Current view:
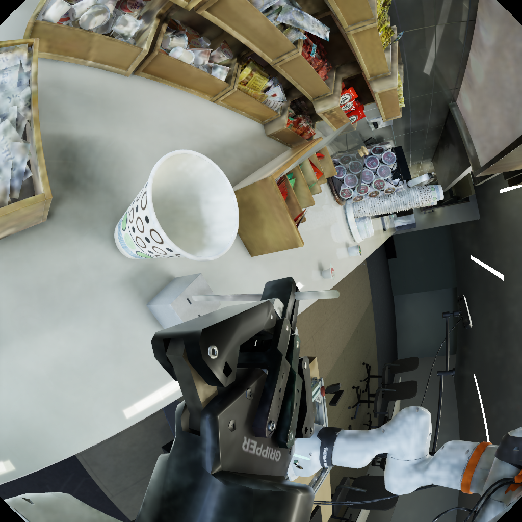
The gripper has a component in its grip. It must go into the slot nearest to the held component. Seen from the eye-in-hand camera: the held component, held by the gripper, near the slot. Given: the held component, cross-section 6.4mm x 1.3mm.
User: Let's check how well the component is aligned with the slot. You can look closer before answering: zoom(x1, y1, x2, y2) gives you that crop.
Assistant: zoom(130, 250, 230, 350)
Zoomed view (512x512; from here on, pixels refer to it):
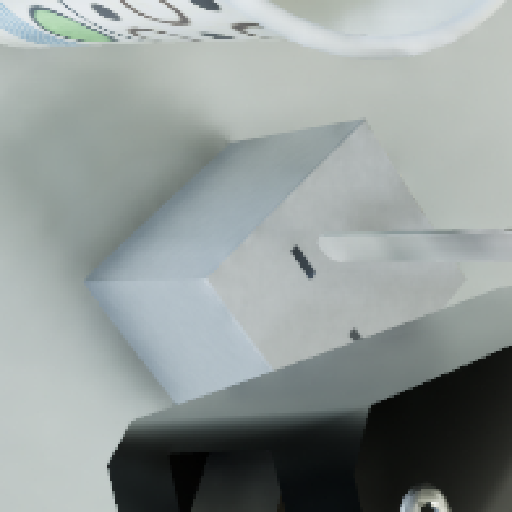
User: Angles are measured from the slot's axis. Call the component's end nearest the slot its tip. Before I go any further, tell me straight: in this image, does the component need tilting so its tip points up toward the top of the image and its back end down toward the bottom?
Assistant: No
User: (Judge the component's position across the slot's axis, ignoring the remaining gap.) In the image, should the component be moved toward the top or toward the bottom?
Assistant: Bottom
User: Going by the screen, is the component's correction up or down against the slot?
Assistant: The correction is down on the screen.
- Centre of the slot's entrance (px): (303, 262)
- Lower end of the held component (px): (321, 246)
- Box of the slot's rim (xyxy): [289, 243, 316, 280]
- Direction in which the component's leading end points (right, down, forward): [-0.81, 0.11, 0.57]
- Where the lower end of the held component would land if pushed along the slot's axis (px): (303, 248)
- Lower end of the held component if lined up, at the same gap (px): (321, 261)
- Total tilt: 2.4°
